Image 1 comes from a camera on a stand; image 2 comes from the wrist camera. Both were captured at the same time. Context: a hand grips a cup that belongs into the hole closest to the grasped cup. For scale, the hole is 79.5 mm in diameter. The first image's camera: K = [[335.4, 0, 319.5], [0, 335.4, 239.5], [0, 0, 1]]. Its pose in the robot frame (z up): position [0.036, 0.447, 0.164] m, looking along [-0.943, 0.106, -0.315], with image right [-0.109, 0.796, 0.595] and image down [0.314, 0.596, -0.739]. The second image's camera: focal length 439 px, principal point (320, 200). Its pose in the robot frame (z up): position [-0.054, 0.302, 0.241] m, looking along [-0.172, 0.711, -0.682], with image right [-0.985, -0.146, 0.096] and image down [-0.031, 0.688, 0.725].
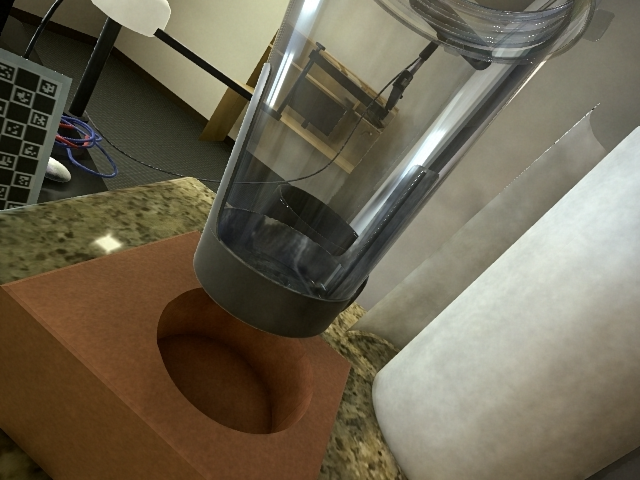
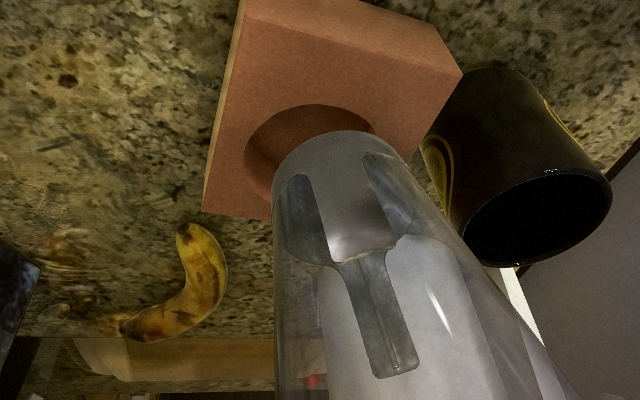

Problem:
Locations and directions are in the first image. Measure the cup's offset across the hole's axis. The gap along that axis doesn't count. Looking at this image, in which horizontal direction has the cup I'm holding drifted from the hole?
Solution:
To the left.

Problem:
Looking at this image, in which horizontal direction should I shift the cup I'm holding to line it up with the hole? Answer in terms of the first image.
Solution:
To the right.

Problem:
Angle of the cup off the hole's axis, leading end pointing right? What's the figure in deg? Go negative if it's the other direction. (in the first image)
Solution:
+8

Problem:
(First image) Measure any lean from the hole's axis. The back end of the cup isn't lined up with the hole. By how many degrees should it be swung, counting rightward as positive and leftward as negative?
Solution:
+8°

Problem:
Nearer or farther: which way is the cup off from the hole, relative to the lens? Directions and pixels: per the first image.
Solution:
Farther

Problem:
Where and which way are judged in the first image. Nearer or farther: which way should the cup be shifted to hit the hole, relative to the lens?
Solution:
Nearer

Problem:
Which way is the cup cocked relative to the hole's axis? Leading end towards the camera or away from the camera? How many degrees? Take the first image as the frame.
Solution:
Towards, 3 degrees

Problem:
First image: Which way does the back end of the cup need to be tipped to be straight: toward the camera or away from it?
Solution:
The back end needs to be tipped toward the camera.
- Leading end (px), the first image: (264, 288)
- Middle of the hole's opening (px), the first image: (244, 348)
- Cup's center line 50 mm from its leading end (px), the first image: (316, 196)
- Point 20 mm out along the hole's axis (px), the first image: (267, 320)
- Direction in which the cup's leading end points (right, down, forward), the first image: [-0.50, 0.83, 0.26]
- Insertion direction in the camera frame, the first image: [-0.60, 0.74, 0.31]
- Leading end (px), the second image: (337, 186)
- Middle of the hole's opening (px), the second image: (313, 164)
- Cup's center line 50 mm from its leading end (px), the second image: (361, 257)
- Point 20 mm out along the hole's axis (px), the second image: (316, 189)
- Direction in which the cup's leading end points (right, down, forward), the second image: [-0.18, -0.63, 0.75]
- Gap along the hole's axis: 27 mm
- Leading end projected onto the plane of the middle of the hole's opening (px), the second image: (331, 151)
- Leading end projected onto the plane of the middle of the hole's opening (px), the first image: (234, 326)

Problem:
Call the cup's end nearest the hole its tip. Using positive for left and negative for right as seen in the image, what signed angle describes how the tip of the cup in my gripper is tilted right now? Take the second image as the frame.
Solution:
6°

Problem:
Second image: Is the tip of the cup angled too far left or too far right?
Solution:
Too far left
